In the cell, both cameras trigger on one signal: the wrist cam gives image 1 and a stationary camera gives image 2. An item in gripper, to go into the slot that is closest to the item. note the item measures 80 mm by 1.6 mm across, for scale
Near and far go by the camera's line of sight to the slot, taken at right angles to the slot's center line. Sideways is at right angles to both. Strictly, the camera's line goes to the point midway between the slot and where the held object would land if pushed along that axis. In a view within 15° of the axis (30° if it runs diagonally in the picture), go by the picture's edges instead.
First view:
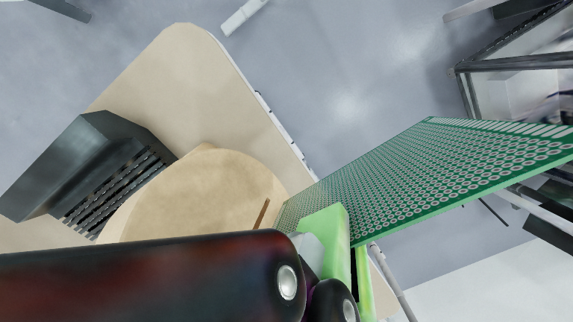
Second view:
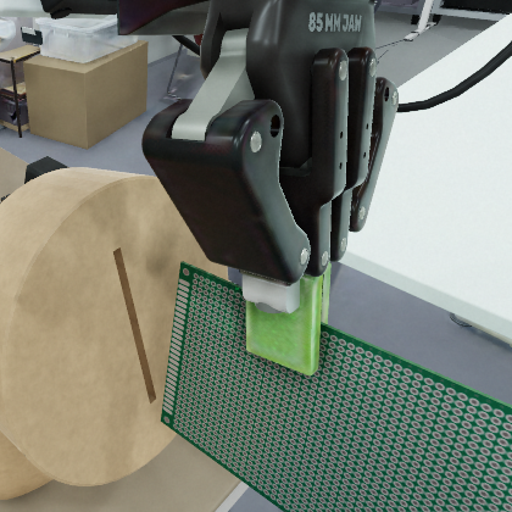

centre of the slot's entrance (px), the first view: (250,240)
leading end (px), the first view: (270,232)
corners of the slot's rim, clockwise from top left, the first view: (267,196), (270,200), (220,315), (214,310)
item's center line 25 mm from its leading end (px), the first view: (301,216)
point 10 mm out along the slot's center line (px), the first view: (260,237)
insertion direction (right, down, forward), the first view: [-0.79, 0.38, 0.48]
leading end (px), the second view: (171,345)
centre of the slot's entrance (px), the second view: (135,328)
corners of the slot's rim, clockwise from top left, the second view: (112,251), (120,247), (156,398), (150,404)
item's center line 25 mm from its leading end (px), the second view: (224,376)
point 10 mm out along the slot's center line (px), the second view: (152,336)
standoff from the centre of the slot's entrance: 19.7 mm
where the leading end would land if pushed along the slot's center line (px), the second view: (138,329)
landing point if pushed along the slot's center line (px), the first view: (249,238)
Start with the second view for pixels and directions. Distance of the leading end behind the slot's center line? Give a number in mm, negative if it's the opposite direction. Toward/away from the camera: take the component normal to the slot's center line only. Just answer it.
+1.5
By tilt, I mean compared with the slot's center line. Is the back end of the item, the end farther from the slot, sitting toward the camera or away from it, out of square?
Away from it
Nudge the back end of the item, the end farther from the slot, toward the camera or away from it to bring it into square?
Toward the camera
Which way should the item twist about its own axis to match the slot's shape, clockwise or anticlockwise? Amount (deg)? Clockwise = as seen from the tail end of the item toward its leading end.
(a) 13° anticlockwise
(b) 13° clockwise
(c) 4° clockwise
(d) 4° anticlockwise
a
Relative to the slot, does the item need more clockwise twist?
No.
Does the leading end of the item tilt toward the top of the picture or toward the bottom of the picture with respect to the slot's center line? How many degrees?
up, 5°
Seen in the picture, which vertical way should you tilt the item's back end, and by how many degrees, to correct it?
Up, 5°
